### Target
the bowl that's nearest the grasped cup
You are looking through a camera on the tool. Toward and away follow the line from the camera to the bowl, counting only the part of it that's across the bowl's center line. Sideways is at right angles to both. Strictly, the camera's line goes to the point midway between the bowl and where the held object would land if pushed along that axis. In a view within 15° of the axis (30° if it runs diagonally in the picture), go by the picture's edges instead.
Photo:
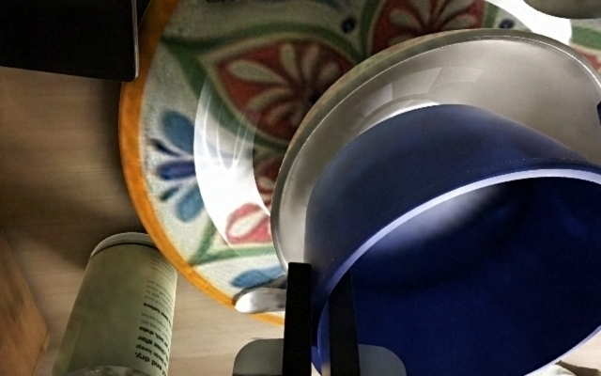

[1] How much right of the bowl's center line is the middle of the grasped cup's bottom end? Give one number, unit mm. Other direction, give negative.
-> -7.9
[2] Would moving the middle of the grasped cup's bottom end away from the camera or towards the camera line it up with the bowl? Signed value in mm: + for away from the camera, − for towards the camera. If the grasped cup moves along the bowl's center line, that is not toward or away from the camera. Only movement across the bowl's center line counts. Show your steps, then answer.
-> Leading end at (419, 209), bowl at (442, 208)
Gap along the axis ≈ 2.7 mm
Pushed straight in, it lands at (416, 205)
Its miss has a component of 15.7 px towards the camera
Scale that way ≈ 1.74 px/mm
Offset = 15.7 / 1.74 = 9.0 mm
Final answer: 9.0
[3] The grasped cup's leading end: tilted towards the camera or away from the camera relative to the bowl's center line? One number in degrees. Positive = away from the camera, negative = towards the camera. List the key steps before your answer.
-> If it were straight, the grasped cup would be seen about 45° from end-on
It's seen about 46° from end-on
Its tail end leans 46 - 45 = 1° away from the camera, so its leading end points towards the camera
Final answer: -1
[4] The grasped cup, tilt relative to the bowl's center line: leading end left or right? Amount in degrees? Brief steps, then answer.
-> Leading end at (419, 209)
50 mm back along its center line: (478, 311)
If it were straight, that would be at (480, 309)
The difference has a component of 3.3 px left
At about 3.31 px/mm, that's 3.3 / 3.31 = 1.0 mm
Its tail end leans asin(1.0 / 50) = 1° that way, so its leading end points right
Final answer: right, 1 deg
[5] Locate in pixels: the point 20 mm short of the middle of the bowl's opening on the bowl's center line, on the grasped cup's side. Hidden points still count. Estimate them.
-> (464, 241)
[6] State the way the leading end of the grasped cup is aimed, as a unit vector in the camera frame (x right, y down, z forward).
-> [-0.14, -0.59, 0.80]
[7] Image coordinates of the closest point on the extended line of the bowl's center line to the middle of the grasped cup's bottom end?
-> (445, 212)
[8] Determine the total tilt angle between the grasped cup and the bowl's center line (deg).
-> 1 deg
